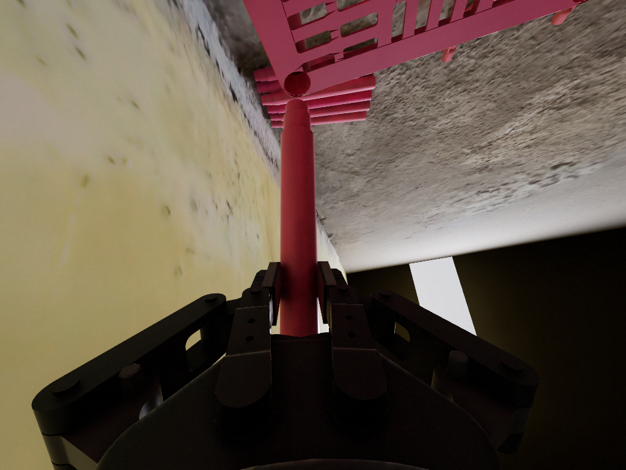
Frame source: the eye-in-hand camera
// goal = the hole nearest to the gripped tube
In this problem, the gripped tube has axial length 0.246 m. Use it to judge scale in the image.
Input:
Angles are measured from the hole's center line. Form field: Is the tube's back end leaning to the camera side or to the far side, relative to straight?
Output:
The back end leans 3.6° to the far side.

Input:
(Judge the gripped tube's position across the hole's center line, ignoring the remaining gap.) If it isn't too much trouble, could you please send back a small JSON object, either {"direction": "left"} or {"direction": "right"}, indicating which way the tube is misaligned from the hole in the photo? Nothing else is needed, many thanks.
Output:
{"direction": "left"}

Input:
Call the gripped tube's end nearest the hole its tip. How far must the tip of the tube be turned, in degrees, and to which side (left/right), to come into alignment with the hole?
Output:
7.0 degrees, left

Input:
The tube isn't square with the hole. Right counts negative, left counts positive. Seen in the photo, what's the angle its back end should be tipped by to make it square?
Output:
-7.0°
